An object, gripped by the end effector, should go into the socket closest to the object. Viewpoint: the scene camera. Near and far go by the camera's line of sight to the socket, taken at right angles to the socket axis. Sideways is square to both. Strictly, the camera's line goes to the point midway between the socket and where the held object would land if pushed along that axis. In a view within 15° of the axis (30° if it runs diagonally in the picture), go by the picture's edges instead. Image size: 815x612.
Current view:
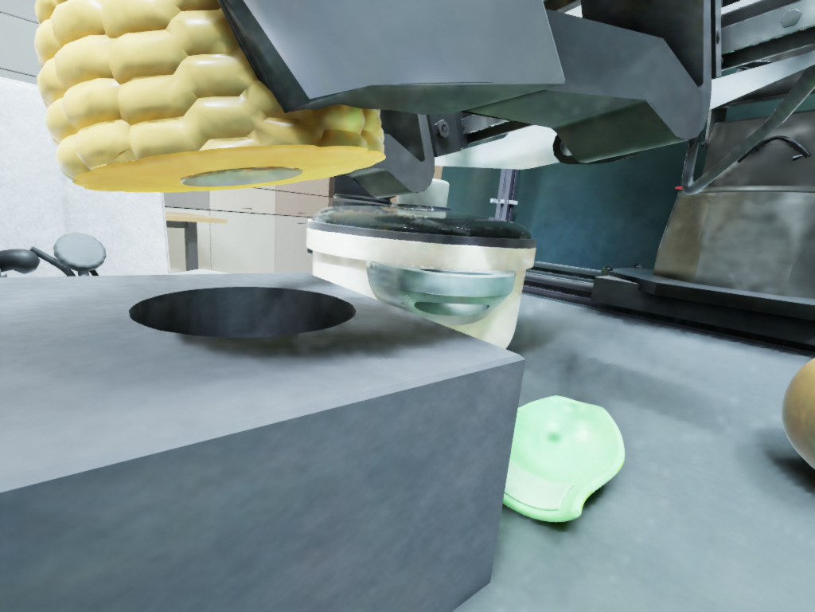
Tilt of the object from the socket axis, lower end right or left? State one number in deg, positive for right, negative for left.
+11
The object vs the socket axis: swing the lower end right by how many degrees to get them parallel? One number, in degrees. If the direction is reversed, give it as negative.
-11
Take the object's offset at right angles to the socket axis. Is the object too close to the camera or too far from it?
Too close
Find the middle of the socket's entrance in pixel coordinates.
[253, 306]
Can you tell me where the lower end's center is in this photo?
[247, 177]
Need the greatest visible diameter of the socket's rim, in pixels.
226 px
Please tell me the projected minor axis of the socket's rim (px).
50 px
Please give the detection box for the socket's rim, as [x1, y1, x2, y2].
[129, 286, 355, 337]
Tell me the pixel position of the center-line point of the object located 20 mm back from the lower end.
[212, 14]
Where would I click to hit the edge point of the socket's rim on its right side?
[353, 305]
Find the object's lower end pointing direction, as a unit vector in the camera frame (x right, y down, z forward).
[0.12, 0.96, 0.24]
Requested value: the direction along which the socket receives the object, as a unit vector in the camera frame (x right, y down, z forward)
[-0.08, 0.97, 0.22]
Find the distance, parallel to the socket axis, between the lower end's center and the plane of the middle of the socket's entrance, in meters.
0.0239 m
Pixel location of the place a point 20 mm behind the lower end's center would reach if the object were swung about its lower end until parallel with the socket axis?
[246, 15]
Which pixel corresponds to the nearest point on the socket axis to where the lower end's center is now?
[253, 186]
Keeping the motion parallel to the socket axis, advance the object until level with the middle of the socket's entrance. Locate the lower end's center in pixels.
[248, 341]
